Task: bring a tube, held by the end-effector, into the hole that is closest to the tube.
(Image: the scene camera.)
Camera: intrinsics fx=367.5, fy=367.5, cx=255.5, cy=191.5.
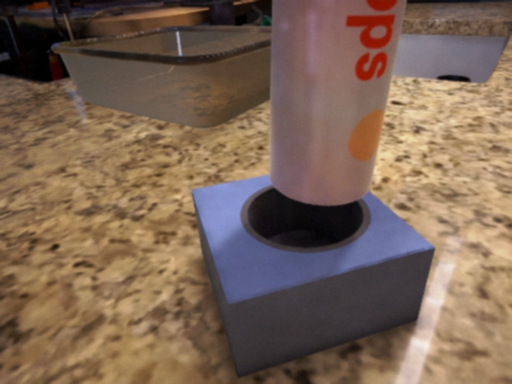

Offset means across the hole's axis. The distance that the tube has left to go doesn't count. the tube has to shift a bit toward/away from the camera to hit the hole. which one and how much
toward, 1.9 mm
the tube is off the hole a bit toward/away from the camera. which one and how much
away, 1.9 mm
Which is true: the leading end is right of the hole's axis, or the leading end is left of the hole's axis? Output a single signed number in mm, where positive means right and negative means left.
+4.8
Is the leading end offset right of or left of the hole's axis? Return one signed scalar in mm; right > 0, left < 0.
+4.8
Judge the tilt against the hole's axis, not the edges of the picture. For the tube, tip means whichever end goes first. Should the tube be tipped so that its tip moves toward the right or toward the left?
Its tip should move toward the right.
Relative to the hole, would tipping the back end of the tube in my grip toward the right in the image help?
No
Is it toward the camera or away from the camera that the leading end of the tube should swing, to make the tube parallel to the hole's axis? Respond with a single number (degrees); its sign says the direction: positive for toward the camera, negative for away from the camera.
0
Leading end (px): x=319, y=179
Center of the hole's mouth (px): x=304, y=211
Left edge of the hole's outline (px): x=247, y=209
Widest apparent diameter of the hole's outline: 116 px
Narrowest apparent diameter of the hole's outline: 64 px
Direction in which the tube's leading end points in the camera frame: [-0.01, 0.85, 0.53]
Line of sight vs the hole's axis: 56°
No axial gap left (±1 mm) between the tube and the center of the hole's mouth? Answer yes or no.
No
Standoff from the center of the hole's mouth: 11.7 mm
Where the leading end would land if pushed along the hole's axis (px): x=317, y=208
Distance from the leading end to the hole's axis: 5.1 mm
